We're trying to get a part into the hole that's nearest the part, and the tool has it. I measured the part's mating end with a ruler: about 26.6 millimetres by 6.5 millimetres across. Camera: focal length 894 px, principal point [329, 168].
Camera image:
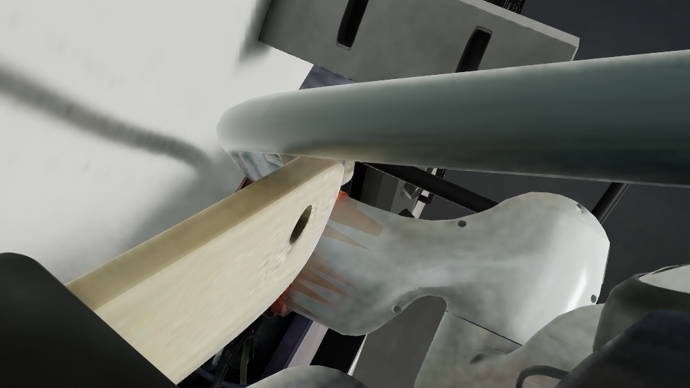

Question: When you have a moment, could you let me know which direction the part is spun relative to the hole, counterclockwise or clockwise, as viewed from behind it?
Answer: Clockwise

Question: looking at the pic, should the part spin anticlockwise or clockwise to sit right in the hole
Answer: anticlockwise

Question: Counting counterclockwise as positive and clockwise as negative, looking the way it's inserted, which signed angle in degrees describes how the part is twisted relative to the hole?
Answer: -2°

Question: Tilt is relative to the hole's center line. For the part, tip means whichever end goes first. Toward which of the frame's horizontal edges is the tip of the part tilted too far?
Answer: Toward the bottom edge

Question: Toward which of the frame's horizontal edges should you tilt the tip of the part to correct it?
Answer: Toward the top edge

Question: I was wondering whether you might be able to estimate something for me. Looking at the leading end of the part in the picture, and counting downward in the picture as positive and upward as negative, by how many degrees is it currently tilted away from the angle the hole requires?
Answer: +2°

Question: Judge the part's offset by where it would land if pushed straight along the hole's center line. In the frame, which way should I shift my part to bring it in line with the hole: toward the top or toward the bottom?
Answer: bottom

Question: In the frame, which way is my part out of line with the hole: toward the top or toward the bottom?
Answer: top

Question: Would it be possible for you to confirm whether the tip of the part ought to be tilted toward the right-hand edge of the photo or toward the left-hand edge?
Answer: It ought to be tilted toward the left-hand edge.
